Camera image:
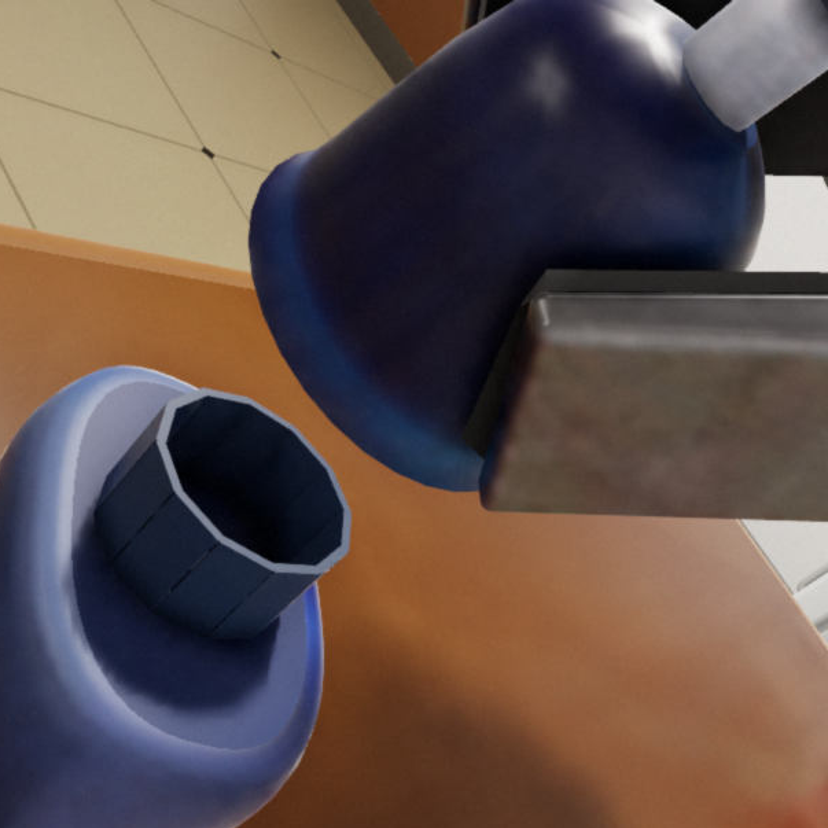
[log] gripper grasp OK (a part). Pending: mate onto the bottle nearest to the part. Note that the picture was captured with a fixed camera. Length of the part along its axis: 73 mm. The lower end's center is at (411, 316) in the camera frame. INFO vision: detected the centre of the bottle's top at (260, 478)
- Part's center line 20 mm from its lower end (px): (545, 214)
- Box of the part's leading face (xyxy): [248, 149, 542, 492]
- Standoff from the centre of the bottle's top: 38.3 mm
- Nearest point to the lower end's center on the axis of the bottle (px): (440, 287)
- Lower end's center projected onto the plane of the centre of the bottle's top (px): (221, 517)

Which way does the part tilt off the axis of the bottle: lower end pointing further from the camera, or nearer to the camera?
Further

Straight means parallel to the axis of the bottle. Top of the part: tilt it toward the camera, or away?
Away

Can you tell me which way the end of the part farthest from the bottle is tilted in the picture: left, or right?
Right

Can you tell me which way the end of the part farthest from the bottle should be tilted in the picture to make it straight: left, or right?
Left

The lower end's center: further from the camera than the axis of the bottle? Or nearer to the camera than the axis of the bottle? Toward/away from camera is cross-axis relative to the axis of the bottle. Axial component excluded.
Nearer
